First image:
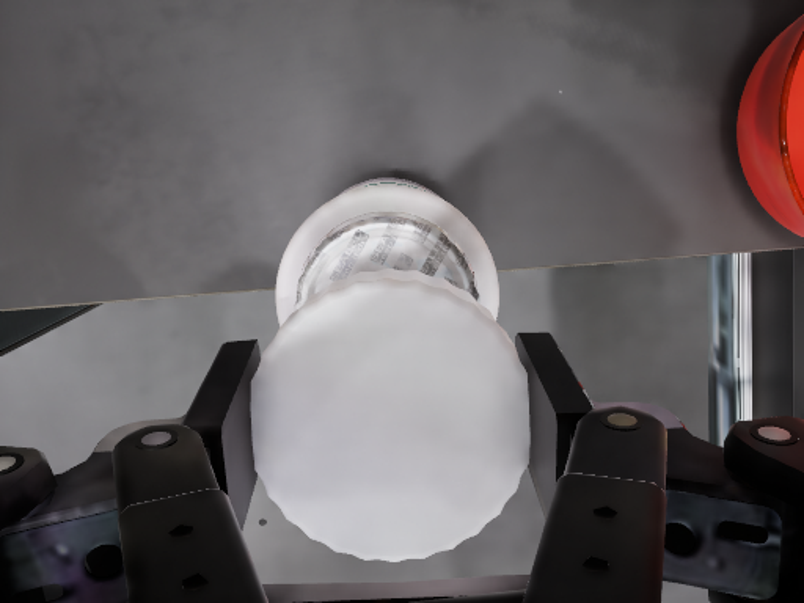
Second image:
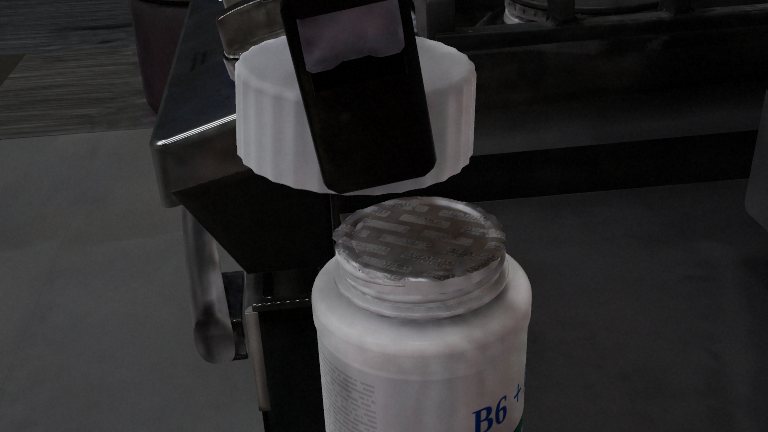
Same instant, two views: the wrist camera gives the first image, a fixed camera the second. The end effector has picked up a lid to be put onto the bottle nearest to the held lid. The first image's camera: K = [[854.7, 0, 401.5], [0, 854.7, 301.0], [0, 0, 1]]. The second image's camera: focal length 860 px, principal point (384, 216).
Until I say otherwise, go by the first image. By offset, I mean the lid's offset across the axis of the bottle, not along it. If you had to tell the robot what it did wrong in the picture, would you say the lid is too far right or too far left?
I'd say it's too far right.
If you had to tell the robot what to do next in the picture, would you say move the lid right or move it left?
I'd say move it left.
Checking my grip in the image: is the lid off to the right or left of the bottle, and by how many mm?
Right, 0.9 mm
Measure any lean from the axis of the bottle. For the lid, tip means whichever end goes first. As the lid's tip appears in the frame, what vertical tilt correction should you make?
Tip tilted up
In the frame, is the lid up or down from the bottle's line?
It's down from the line in the frame.
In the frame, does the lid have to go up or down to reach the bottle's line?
It has to go up in the frame.
